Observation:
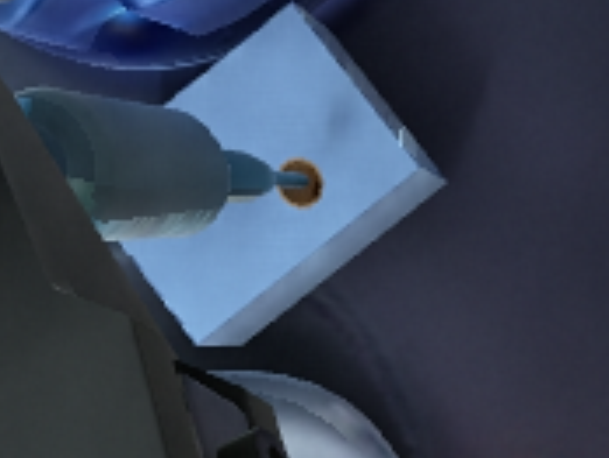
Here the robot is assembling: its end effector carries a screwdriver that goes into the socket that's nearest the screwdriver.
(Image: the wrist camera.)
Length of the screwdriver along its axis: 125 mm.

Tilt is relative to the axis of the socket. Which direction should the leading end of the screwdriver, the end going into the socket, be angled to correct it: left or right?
left
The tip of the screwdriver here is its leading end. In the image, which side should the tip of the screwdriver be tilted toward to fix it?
Left
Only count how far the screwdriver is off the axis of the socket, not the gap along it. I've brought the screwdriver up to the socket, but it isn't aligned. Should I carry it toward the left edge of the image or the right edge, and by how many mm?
The left edge, 2.1 mm
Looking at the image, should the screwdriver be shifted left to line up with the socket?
Yes
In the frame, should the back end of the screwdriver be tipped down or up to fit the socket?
up
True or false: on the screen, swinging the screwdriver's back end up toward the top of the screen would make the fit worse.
False
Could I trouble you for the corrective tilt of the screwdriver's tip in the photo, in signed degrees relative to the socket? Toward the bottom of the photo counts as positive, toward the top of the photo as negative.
+3°
